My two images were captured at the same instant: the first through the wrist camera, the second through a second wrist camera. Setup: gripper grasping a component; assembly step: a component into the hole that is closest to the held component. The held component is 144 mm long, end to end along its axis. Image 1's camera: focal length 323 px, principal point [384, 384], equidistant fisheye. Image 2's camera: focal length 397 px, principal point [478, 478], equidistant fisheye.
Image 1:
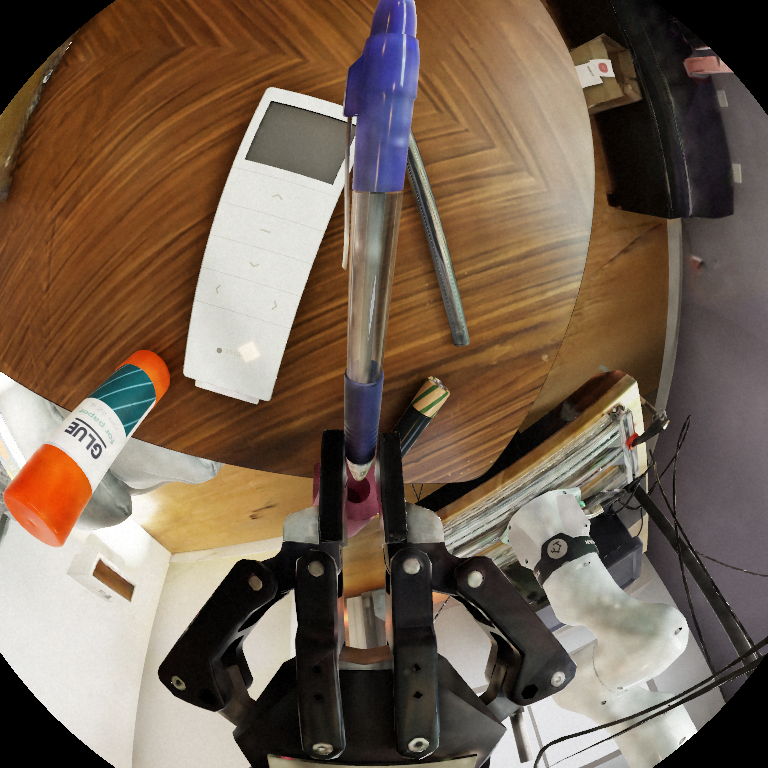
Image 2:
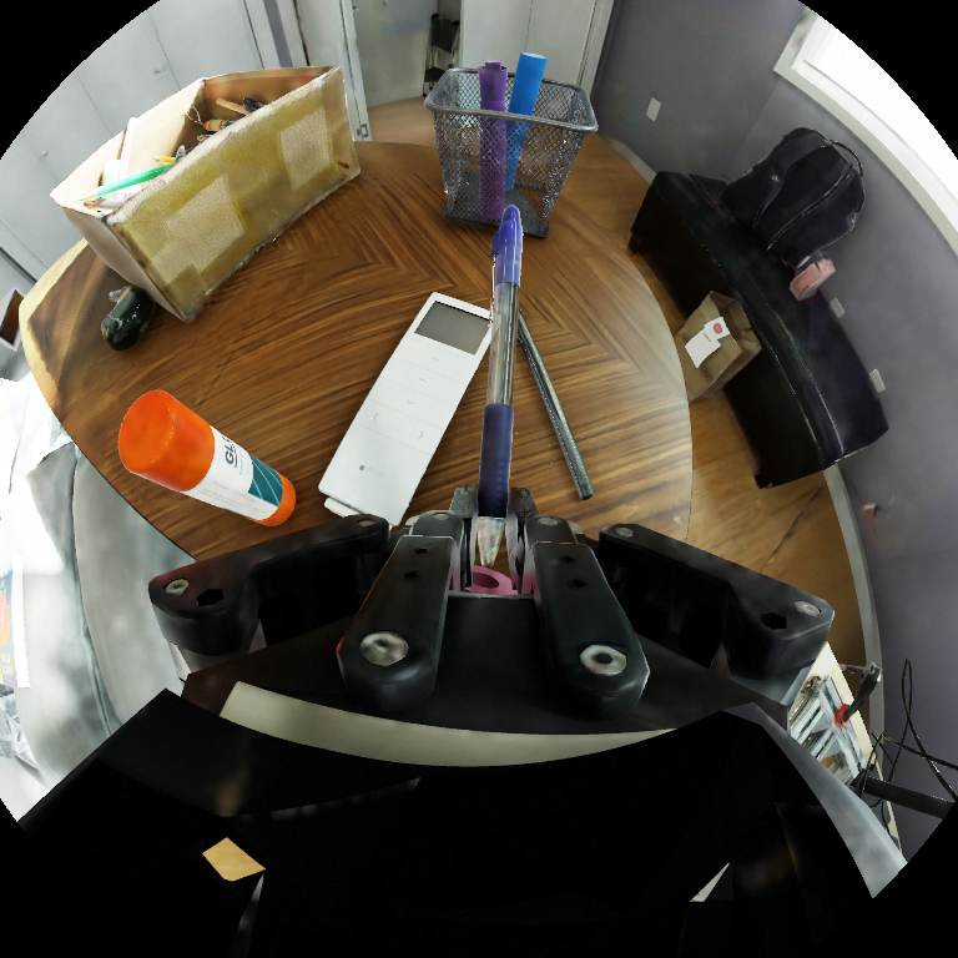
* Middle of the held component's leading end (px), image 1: [359, 477]
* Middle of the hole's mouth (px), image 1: [355, 488]
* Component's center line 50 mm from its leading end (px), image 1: [363, 390]
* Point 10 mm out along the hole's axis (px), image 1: [361, 479]
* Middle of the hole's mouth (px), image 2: [482, 579]
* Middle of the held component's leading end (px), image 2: [487, 567]
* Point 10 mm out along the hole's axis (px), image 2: [491, 554]
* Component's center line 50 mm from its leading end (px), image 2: [497, 428]
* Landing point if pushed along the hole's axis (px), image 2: [484, 576]
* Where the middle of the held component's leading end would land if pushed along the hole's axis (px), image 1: [356, 480]
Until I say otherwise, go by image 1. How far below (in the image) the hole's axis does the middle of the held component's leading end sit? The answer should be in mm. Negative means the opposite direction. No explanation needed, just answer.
-3.4
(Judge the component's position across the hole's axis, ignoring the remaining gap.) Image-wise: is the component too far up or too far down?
Too far up
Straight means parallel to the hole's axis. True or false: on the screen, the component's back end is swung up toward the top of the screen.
True
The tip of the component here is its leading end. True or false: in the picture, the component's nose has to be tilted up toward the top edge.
True
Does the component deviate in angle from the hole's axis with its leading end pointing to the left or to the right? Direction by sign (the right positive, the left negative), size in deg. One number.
12.6
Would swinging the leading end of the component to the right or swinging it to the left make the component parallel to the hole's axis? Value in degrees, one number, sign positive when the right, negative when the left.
-12.6
